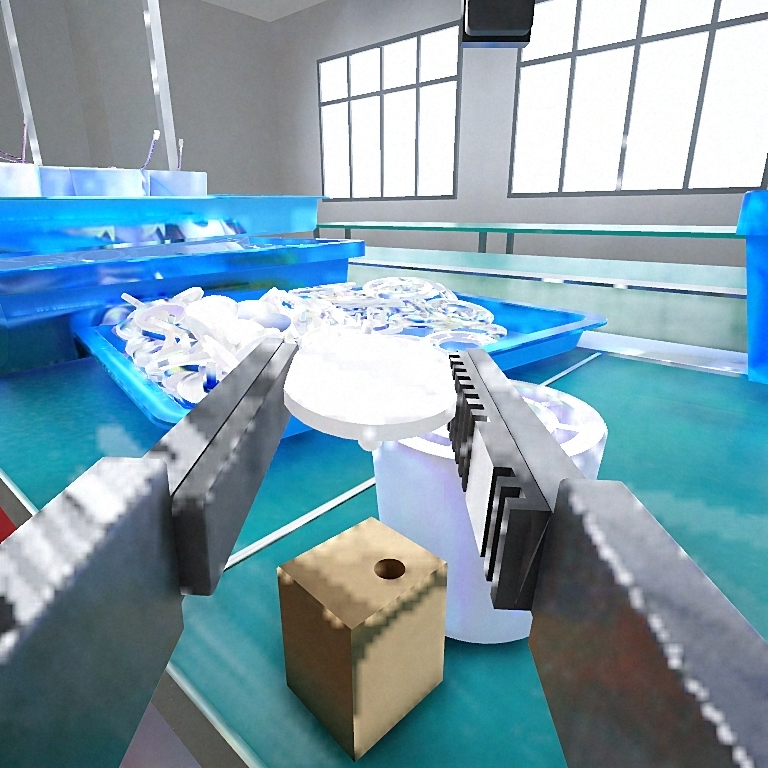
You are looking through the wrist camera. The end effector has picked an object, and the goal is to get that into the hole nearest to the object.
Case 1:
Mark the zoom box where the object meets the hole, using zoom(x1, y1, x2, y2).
zoom(210, 320, 520, 630)
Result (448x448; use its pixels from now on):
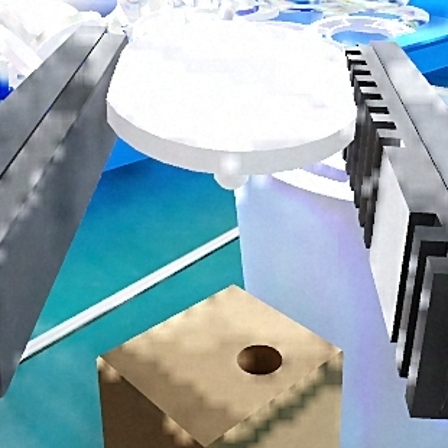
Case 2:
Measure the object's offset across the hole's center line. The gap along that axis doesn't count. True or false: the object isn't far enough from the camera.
False
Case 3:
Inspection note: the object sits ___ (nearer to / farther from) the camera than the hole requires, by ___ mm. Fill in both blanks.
Farther from, 1.7 mm
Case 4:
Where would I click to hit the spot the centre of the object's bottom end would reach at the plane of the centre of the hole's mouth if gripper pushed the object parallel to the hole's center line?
(233, 351)
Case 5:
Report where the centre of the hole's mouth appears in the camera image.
(259, 359)
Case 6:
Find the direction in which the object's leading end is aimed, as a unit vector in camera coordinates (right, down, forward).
[-0.05, 0.87, 0.49]
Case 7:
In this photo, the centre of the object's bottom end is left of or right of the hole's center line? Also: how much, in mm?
3.7 mm left
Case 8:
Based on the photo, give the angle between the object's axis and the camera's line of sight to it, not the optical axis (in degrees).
53
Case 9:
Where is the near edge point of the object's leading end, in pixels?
(231, 193)
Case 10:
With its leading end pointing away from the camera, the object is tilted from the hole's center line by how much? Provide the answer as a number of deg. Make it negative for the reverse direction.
+11
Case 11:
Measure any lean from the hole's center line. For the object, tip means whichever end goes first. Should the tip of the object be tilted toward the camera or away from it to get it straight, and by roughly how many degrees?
Toward the camera, 11°
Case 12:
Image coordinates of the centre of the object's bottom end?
(231, 182)
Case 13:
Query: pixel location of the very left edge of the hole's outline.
(236, 359)
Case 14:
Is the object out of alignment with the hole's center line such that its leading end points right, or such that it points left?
left
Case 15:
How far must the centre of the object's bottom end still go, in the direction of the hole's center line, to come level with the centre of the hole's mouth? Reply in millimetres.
27.2 mm
